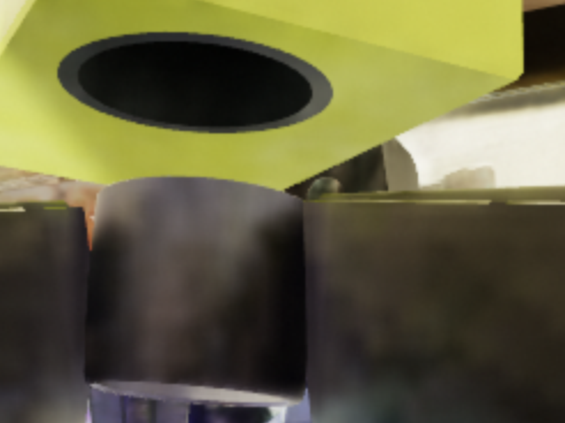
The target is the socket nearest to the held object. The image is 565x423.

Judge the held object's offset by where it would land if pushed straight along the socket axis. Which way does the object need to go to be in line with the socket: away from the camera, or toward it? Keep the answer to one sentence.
It needs to go toward the camera.
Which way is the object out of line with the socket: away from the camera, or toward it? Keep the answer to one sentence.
It is out of line away from the camera.
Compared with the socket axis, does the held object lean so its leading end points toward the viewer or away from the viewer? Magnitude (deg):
1° away
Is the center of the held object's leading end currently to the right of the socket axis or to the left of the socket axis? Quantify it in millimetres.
1.7 mm right
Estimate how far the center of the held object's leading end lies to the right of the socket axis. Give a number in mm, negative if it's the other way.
1.7
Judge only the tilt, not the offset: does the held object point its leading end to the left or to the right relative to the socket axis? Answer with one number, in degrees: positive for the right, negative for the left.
1
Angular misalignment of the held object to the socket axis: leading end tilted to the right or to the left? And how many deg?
1° right
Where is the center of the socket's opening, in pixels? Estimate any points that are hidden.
(194, 88)
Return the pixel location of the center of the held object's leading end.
(206, 207)
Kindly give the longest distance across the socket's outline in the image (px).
235
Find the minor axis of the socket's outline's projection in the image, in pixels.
84
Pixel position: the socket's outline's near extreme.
(196, 42)
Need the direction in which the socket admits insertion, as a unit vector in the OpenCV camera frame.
[0.08, -0.95, 0.31]
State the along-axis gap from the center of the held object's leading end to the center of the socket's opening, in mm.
8.3
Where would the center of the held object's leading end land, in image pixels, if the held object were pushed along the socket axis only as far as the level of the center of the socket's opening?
(213, 112)
